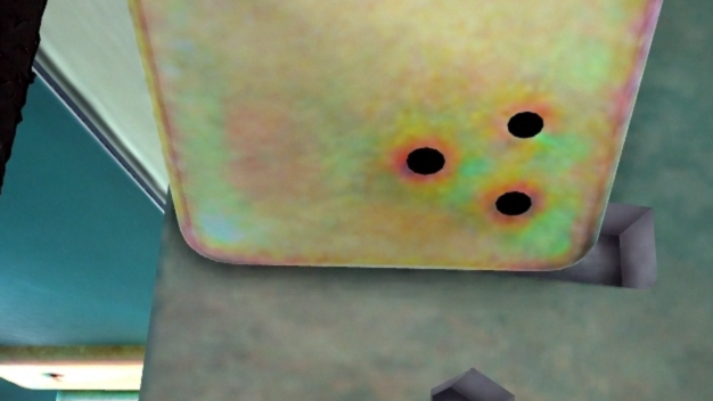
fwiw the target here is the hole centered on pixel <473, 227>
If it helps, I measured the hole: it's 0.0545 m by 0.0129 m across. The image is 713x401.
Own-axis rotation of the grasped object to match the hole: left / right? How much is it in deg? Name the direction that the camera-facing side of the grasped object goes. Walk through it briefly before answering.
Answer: Across its leading end, its midline runs from (207, 244) to (570, 253)
Matched to the hole, that would run from (206, 247) to (570, 250)
So it's rolled about 1° left
Answer: Right, 1°

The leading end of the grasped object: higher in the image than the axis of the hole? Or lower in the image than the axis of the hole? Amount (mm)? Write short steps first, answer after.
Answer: Leading end at (390, 248), hole at (473, 227)
Gap along the axis ≈ 7.1 mm
Pushed straight in, it lands at (379, 267)
Its miss has a component of 48.0 px down in the image
Scale that way ≈ 6.95 px/mm
Offset = 48.0 / 6.95 = 6.9 mm
Answer: Lower, 6.9 mm

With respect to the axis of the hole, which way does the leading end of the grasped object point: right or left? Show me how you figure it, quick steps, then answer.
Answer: Leading end at (390, 248)
30 mm back along its center line: (394, 59)
If it were straight, that would be at (453, 141)
The difference has a component of 55.4 px left
At about 9.92 px/mm, that's 55.4 / 9.92 = 5.6 mm
Its rear end leans asin(5.6 / 30) = 11° that way, so its leading end points right
Answer: Right

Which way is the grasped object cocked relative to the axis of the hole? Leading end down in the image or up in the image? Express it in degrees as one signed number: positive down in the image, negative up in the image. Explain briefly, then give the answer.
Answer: Leading end at (390, 248)
30 mm back along its center line: (394, 59)
If it were straight, that would be at (453, 141)
The difference has a component of 85.7 px up in the image
At about 8.86 px/mm, that's 85.7 / 8.86 = 9.7 mm
Its rear end leans asin(9.7 / 30) = 19° that way, so its leading end points down in the image
Answer: 19

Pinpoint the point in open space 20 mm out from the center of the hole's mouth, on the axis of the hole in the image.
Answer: (521, 166)

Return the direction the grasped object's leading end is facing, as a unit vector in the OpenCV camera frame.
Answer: [-0.05, 0.66, 0.75]
